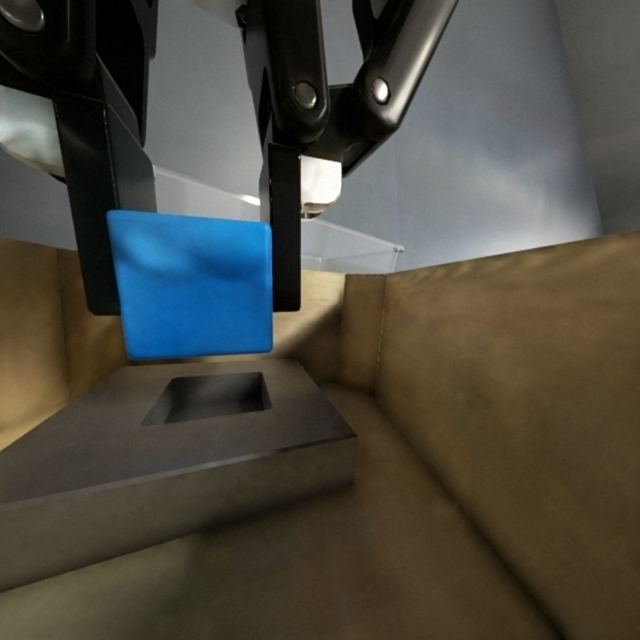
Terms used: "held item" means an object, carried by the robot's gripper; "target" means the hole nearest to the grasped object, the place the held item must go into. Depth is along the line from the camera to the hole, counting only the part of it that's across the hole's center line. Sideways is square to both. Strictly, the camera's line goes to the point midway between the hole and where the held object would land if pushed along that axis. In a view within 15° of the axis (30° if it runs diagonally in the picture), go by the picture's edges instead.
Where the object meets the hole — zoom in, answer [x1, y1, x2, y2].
[40, 160, 430, 550]
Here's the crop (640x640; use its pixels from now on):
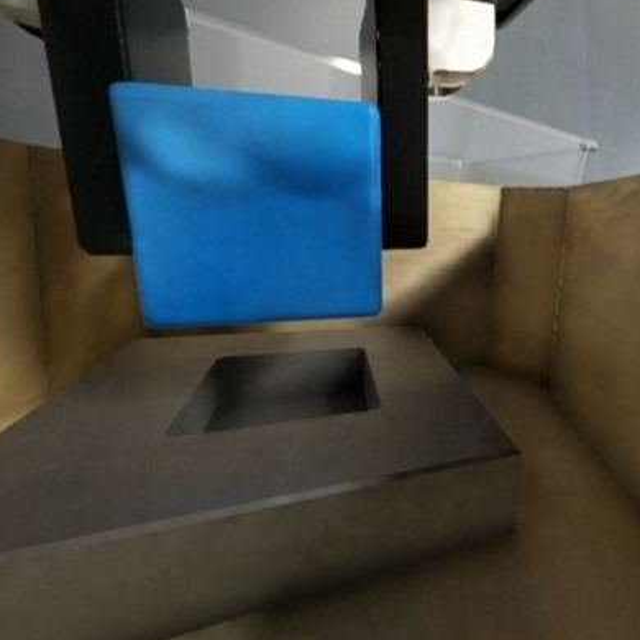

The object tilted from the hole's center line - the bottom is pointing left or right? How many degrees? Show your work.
Bottom at (292, 296)
20 mm back along its center line: (284, 176)
If it were straight, that would be at (294, 176)
The difference has a component of 9.0 px left
At about 6.9 px/mm, that's 9.0 / 6.9 = 1.3 mm
Its back end leans asin(1.3 / 20) = 4° that way, so its bottom points right
Final answer: right, 4°

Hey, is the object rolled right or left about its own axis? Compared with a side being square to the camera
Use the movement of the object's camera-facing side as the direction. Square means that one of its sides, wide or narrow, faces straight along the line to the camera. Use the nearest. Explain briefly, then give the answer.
Across its bottom, its midline runs from (193, 300) to (381, 292)
Square to the camera, that would run from (186, 306) to (378, 288)
So it's rolled about 12° left
Final answer: left

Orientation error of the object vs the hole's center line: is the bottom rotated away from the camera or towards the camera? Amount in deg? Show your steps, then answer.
If it were straight, the object would be seen about 77° from end-on
It's seen about 75° from end-on
Its back end leans 77 - 75 = 2° towards the camera, so its bottom points away from the camera
Final answer: away, 2°

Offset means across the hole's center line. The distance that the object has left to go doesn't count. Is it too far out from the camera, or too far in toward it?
Too far in toward the camera, 5.3 mm.

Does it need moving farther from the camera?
Yes.

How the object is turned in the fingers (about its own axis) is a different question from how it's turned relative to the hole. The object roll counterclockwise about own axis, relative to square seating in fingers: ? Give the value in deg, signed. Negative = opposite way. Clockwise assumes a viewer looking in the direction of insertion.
-7

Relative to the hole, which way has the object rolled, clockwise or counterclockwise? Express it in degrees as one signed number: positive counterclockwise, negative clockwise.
-7

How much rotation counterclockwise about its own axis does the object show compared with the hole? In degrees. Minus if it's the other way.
-7
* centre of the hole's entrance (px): (290, 380)
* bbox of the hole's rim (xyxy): [160, 347, 382, 438]
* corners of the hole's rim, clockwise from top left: (218, 357), (364, 347), (382, 408), (160, 438)
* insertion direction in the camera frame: [-0.07, 0.99, 0.13]
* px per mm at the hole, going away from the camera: 2.3
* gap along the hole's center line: 17.6 mm
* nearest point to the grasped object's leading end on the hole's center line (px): (291, 289)
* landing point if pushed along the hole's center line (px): (292, 393)
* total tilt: 4°
